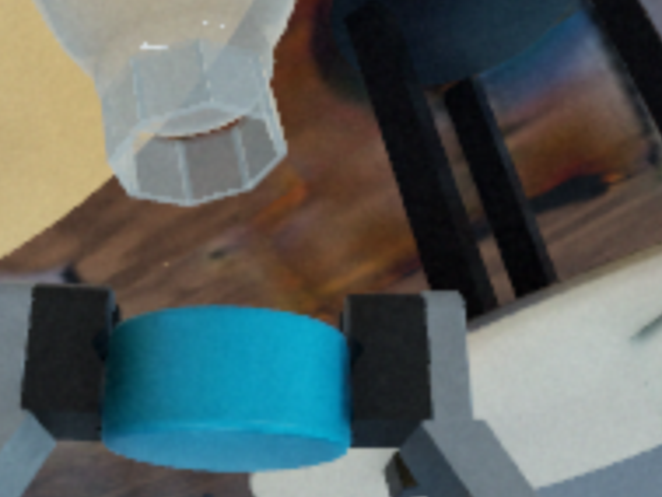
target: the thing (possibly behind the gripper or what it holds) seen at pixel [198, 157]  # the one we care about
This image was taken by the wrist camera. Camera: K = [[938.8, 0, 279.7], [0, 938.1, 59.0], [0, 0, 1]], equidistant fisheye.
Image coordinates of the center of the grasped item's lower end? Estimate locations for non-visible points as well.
(228, 341)
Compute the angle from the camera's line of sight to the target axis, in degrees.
56°
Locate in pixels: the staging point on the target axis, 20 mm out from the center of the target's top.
(221, 284)
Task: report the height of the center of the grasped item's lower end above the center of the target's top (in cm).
2.63 cm
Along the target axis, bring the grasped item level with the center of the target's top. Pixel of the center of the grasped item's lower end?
(197, 174)
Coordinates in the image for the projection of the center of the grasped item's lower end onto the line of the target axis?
(230, 328)
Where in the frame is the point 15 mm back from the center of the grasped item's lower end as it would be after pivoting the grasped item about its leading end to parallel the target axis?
(250, 449)
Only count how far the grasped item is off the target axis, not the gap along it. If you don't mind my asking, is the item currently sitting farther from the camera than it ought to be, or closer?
farther
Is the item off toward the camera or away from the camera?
away from the camera
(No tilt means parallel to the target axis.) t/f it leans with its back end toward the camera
false
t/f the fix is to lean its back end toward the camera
true
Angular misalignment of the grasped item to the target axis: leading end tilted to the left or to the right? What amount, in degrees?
Right, 12°
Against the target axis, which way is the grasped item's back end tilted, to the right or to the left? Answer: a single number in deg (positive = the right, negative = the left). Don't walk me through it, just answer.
-12
